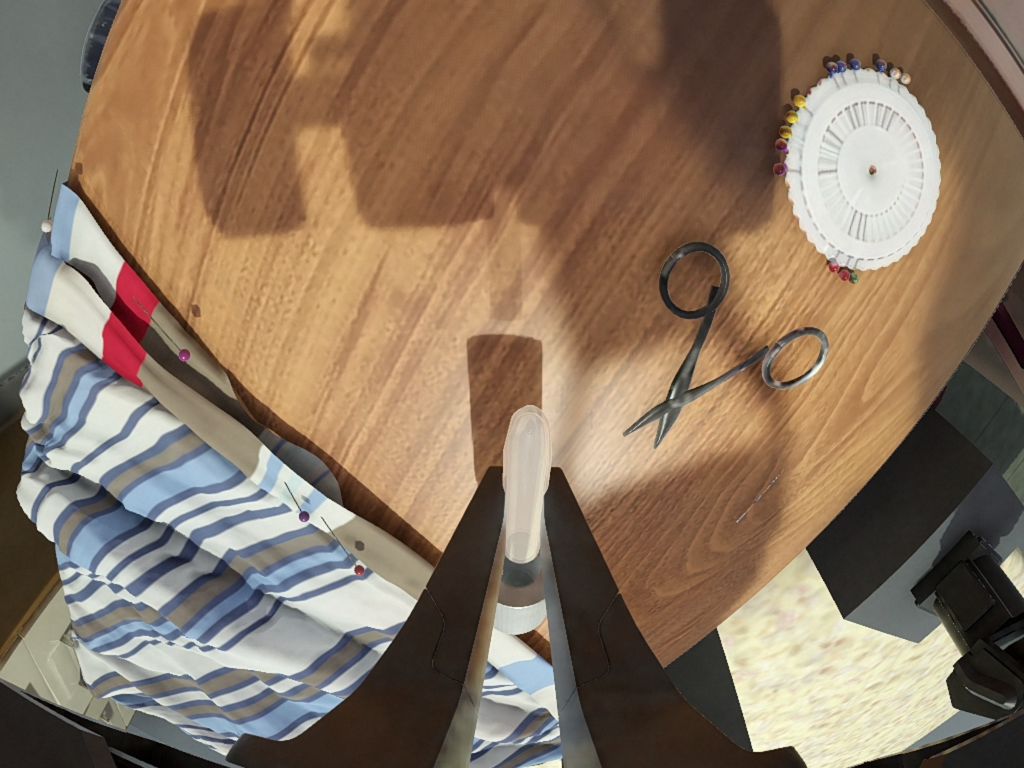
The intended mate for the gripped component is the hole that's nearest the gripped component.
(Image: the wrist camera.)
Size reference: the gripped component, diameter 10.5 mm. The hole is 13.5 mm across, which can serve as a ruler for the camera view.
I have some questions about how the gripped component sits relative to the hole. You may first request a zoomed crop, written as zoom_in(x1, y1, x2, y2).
zoom_in(460, 480, 590, 610)
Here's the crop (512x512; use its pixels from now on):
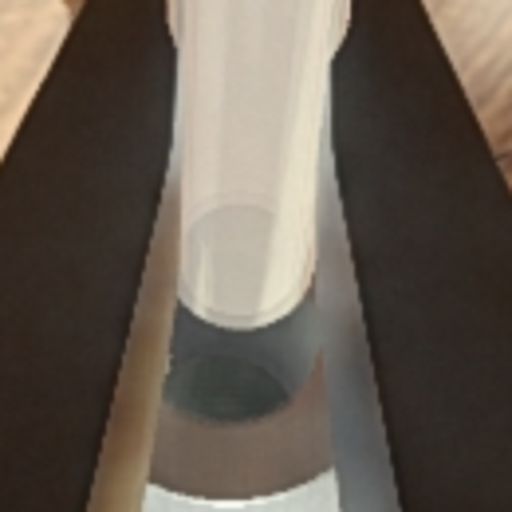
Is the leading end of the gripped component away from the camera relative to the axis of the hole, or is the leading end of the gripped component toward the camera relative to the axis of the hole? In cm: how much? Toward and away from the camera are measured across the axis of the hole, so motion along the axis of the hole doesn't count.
0.36 cm away
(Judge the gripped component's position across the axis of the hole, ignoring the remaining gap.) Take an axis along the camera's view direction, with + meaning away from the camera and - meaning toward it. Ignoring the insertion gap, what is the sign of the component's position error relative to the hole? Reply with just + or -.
+
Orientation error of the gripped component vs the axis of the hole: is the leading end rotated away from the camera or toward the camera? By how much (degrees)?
0.9 degrees away
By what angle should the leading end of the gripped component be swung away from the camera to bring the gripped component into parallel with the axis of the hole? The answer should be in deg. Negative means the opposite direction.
-0.9
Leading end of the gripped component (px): (240, 258)
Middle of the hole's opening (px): (227, 336)
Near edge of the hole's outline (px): (219, 423)
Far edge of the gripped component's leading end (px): (246, 190)
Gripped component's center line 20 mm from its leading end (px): (247, 157)
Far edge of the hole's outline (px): (235, 251)
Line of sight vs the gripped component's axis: 18.6 degrees
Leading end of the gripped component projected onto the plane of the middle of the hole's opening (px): (236, 292)
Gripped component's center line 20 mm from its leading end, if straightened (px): (250, 153)
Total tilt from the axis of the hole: 1.0 degrees
